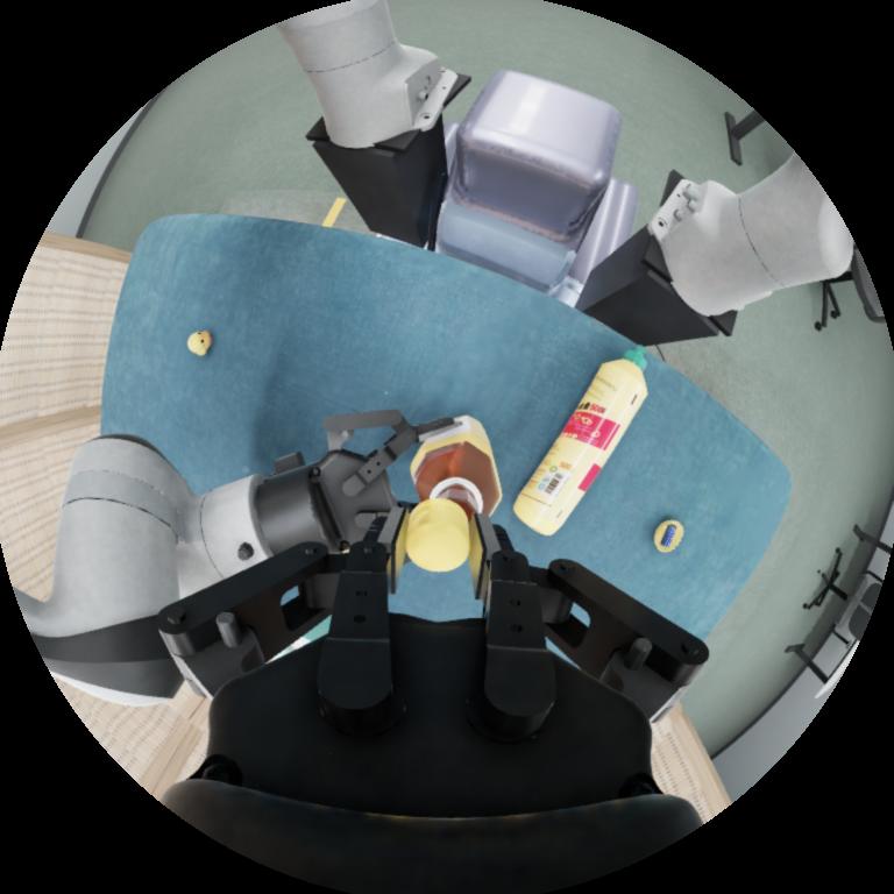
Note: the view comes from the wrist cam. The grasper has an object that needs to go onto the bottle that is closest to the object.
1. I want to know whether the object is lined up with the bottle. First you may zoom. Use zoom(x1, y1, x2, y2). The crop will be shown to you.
zoom(380, 460, 500, 580)
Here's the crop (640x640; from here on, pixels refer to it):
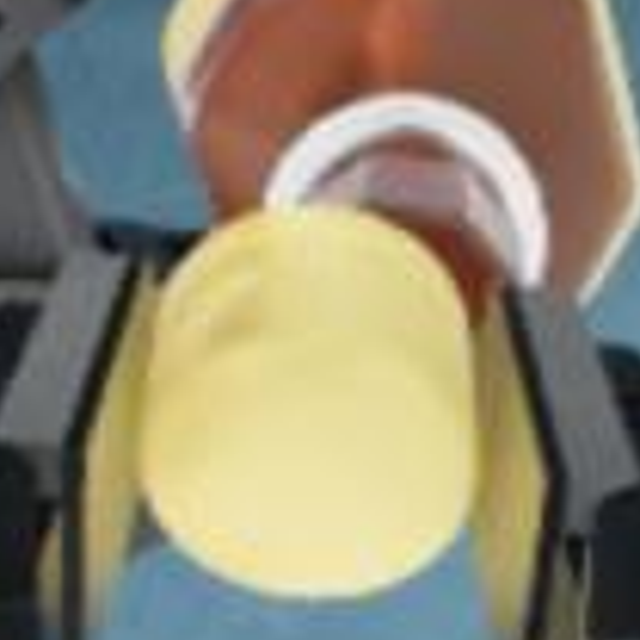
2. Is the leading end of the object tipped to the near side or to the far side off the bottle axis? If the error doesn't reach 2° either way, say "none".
near side
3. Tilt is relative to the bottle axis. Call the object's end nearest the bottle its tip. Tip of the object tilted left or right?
Left
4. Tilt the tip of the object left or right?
Right
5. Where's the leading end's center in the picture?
(318, 340)
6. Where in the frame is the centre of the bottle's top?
(398, 321)
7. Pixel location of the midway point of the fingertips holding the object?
(312, 406)
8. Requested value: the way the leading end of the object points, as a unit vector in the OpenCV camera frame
[0.00, -0.38, 0.92]
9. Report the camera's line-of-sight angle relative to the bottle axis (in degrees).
25°
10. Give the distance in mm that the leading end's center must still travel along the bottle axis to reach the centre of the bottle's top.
3.9 mm
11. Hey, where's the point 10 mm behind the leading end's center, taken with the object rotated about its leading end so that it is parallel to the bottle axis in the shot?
(309, 389)
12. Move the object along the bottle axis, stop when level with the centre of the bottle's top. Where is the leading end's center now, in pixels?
(321, 322)
